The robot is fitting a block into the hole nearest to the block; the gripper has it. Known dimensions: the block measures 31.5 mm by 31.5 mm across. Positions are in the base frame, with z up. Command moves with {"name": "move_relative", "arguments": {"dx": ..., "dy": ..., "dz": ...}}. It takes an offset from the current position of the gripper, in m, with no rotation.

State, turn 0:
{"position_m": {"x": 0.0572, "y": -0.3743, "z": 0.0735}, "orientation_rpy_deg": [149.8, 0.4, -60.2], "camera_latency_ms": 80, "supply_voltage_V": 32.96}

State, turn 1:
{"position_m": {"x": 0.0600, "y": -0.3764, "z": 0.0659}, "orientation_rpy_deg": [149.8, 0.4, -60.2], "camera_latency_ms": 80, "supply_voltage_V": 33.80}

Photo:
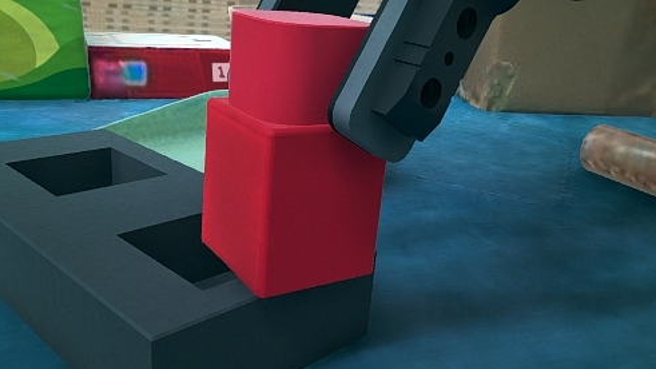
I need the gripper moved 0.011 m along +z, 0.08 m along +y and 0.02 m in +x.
{"name": "move_relative", "arguments": {"dx": 0.0200, "dy": 0.0800, "dz": 0.0110}}
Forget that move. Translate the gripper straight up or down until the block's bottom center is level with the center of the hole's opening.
{"name": "move_relative", "arguments": {"dx": 0.0000, "dy": 0.0000, "dz": -0.0003}}
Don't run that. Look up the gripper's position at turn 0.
{"x": 0.0572, "y": -0.3743, "z": 0.0735}
